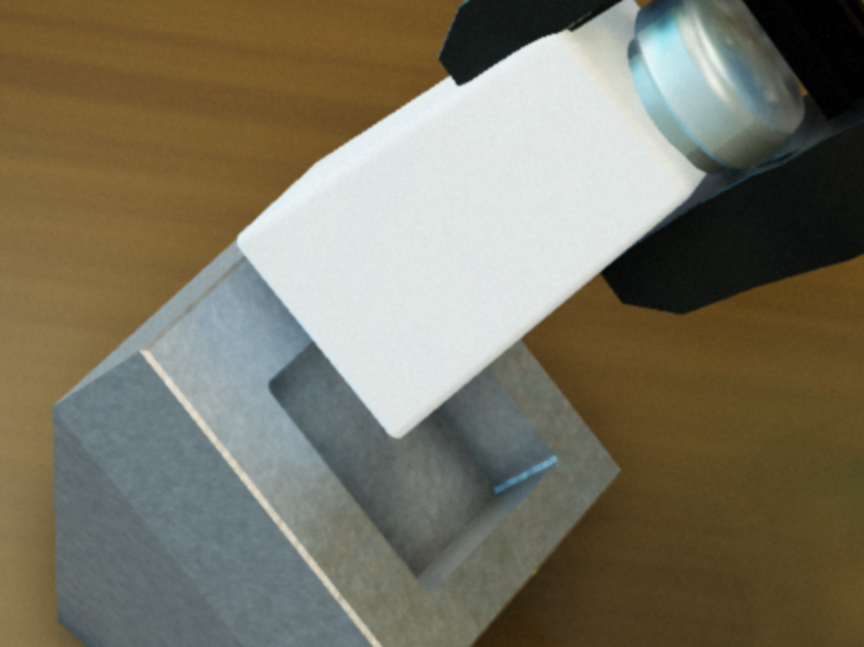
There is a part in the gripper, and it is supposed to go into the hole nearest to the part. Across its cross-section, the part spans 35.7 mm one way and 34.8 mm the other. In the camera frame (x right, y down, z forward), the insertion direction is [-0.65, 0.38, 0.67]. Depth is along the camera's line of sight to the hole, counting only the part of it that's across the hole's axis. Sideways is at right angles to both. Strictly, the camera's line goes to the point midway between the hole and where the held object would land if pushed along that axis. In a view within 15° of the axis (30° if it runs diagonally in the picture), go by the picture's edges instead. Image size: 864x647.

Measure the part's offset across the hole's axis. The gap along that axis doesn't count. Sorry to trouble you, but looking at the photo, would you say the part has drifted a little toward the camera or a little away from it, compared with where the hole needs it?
toward
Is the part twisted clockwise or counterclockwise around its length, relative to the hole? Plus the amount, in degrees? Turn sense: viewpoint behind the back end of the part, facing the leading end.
0°
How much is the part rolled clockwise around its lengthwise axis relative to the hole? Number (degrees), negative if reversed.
0
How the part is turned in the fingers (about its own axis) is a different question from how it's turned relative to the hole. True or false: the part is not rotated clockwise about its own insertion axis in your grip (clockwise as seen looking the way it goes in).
False
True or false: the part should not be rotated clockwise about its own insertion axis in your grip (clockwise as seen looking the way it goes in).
True
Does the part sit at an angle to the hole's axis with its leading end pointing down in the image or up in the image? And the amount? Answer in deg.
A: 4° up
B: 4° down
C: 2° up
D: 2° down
B
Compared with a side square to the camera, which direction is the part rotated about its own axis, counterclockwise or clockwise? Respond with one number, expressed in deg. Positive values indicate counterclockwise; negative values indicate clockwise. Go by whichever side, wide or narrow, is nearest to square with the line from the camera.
7
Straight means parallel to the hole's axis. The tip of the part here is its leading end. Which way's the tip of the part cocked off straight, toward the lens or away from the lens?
Toward
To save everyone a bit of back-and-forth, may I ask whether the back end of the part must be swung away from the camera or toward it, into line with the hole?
Toward
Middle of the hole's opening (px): (416, 424)
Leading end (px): (352, 300)
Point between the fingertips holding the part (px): (544, 161)
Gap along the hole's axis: 0.008 m
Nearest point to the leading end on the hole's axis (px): (451, 404)
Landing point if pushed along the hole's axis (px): (318, 321)
